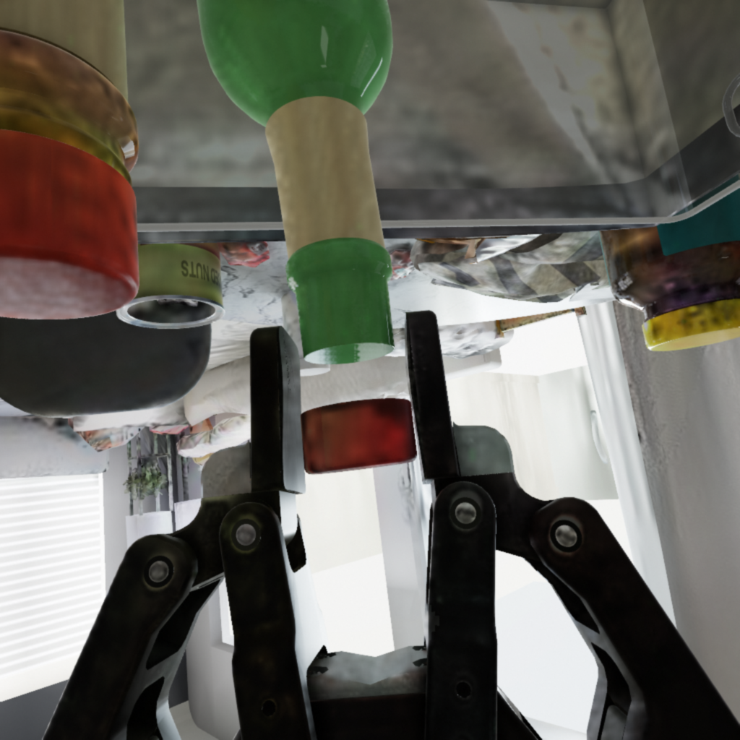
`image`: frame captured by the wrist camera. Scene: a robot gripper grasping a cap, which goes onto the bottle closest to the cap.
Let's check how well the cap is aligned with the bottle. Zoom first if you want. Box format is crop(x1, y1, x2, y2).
crop(190, 300, 430, 540)
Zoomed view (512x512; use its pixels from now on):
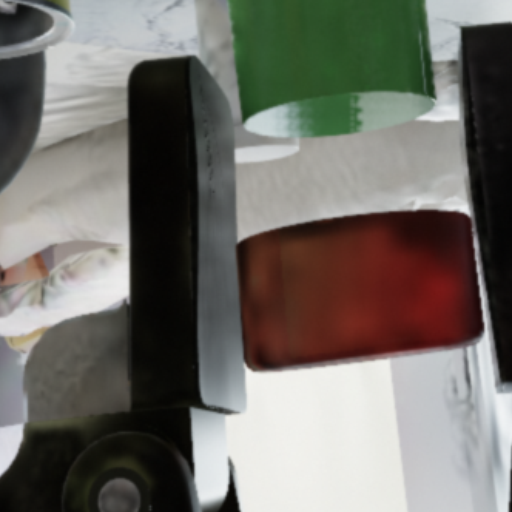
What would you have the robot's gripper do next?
Move the cap 4.0 mm away from the viewer. Then push it straight on.
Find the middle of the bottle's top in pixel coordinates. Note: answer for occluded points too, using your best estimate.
x=340, y=116
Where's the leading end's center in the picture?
x=353, y=232
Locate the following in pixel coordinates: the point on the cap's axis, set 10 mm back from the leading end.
x=365, y=329
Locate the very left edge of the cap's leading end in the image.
x=235, y=247
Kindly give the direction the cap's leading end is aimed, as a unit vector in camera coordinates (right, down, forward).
[-0.12, -0.97, 0.21]
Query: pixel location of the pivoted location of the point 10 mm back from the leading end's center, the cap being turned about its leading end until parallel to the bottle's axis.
x=364, y=329
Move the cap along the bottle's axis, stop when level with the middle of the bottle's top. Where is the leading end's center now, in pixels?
x=339, y=108
